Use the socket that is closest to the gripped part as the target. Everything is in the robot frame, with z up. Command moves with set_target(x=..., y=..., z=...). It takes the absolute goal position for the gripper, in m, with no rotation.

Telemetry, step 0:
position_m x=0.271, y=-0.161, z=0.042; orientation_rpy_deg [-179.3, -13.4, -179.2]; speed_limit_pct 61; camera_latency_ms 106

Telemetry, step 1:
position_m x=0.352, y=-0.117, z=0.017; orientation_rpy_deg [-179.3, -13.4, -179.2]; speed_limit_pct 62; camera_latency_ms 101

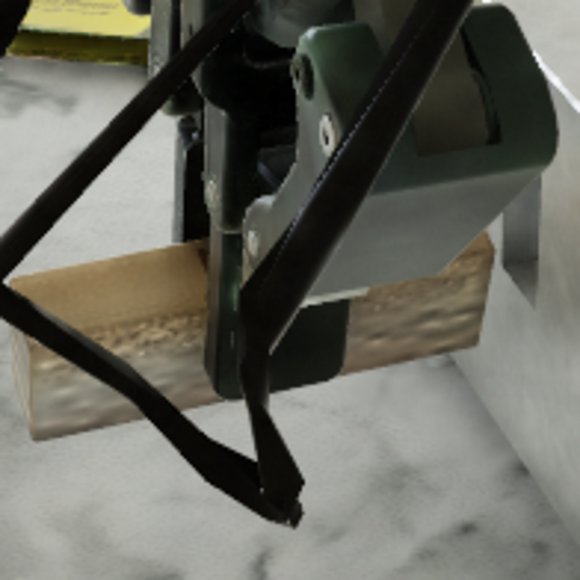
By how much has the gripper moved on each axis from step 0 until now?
x=0.081, y=0.044, z=-0.025
